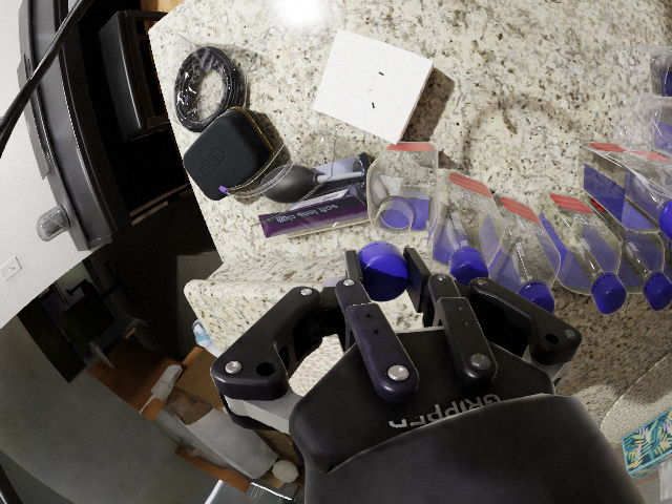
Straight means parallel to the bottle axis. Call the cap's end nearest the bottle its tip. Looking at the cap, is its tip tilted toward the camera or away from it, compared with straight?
away
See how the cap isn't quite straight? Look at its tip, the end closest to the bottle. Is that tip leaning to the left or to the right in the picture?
Left
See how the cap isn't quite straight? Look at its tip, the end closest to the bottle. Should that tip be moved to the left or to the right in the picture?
Right
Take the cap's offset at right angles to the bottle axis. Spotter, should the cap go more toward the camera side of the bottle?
Yes
